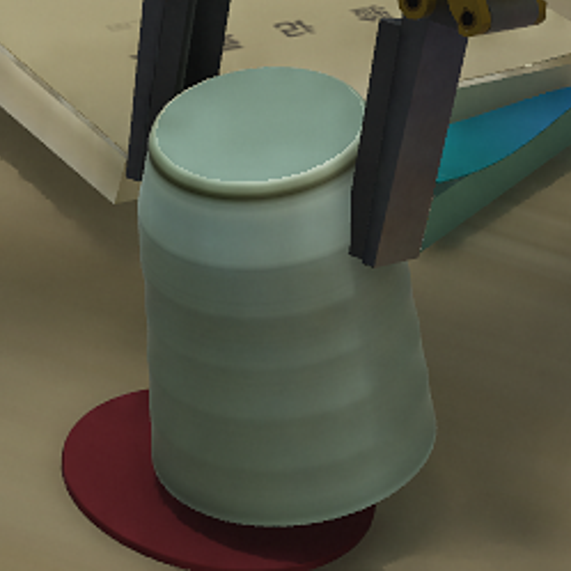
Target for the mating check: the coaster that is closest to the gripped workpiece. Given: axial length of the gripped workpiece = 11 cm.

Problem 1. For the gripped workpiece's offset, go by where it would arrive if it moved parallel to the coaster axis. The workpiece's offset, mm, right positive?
19.7 mm
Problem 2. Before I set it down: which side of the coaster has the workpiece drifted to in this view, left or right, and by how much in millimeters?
Right, 19.7 millimeters
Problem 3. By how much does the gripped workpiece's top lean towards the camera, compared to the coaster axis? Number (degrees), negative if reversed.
4
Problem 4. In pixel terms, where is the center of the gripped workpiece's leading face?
(294, 442)
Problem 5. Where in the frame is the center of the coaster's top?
(219, 474)
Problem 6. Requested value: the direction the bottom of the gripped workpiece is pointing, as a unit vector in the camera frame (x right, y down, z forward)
[0.09, 0.84, 0.54]
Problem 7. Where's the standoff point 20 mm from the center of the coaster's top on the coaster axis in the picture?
(228, 417)
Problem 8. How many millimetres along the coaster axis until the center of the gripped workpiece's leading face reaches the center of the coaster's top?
14.2 mm
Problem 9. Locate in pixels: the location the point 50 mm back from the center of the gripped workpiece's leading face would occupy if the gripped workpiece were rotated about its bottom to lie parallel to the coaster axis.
(319, 295)
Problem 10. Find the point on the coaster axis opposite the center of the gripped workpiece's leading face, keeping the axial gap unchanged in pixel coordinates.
(226, 433)
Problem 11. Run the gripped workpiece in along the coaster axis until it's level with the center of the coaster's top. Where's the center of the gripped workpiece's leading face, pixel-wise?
(287, 483)
